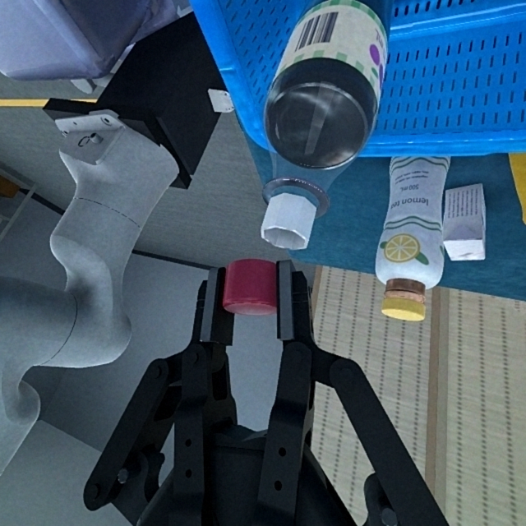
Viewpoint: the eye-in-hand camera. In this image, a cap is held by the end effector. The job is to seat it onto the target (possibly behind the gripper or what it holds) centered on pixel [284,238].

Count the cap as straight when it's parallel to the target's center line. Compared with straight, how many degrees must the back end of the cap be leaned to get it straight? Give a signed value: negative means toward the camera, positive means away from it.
+7.3°
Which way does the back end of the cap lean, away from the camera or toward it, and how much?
Toward the camera, 7.3 degrees.
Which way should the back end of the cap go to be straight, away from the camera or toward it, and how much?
Away from the camera, 7.3 degrees.
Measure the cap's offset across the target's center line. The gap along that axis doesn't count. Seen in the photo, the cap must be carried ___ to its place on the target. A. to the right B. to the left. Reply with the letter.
A
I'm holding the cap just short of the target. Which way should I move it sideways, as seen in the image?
Right.
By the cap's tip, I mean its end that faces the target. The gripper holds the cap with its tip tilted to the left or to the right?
The tip is tilted to the left.
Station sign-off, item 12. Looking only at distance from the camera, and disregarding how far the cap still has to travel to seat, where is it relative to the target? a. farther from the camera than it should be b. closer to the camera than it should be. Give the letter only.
a
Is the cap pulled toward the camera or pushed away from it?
pushed
